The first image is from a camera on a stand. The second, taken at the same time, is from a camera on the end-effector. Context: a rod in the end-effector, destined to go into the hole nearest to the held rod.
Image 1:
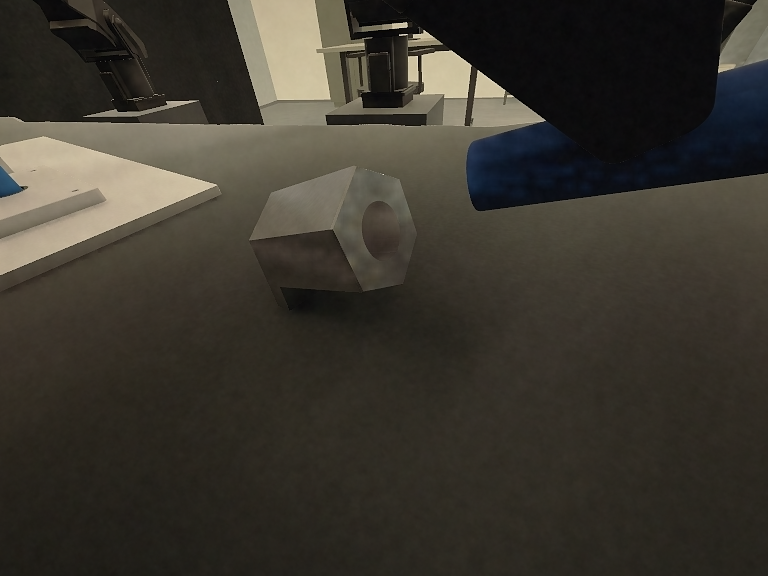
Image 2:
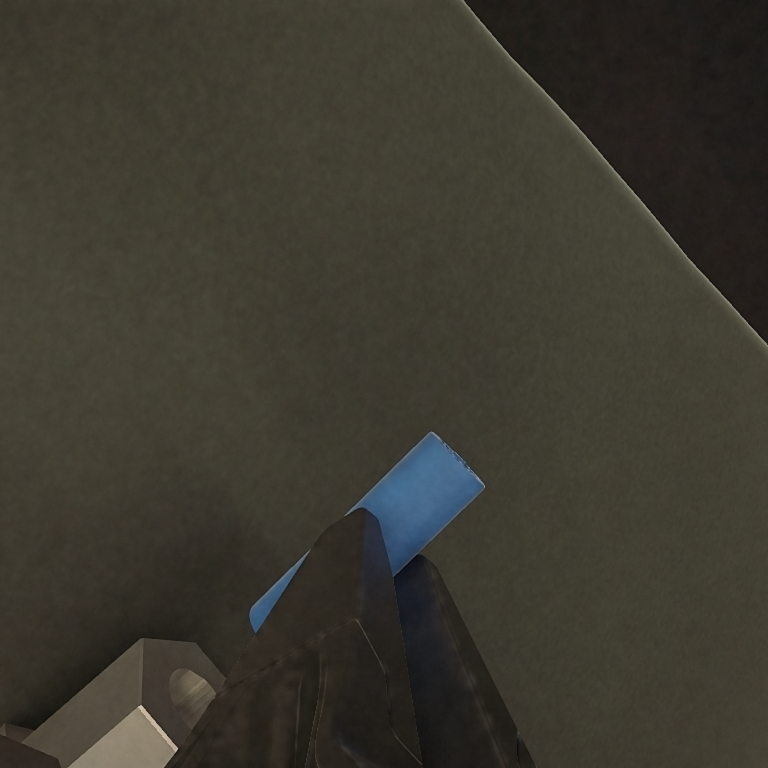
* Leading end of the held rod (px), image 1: [472, 178]
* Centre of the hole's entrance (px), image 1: [382, 231]
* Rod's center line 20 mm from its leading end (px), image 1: [583, 156]
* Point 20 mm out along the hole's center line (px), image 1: [449, 224]
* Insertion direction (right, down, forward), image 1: [-0.78, -0.04, 0.63]
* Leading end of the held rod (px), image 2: [273, 639]
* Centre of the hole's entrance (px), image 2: [198, 703]
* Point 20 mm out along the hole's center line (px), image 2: [269, 642]
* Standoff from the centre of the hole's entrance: 25 mm
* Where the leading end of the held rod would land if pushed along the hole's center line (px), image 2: [178, 720]
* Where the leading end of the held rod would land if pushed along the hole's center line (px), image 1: [383, 196]

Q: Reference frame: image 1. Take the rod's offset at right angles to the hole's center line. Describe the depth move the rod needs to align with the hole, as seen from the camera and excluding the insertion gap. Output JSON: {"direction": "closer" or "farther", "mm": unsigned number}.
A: {"direction": "closer", "mm": 3}

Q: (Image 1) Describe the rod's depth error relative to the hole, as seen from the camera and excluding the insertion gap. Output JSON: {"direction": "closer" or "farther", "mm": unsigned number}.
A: {"direction": "farther", "mm": 3}

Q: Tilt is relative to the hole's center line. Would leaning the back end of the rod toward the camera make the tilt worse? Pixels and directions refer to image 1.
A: No

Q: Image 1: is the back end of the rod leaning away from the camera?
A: yes

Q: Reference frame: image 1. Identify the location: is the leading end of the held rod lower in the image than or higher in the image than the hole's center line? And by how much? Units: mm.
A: Higher, 9 mm

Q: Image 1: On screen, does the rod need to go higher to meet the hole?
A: No
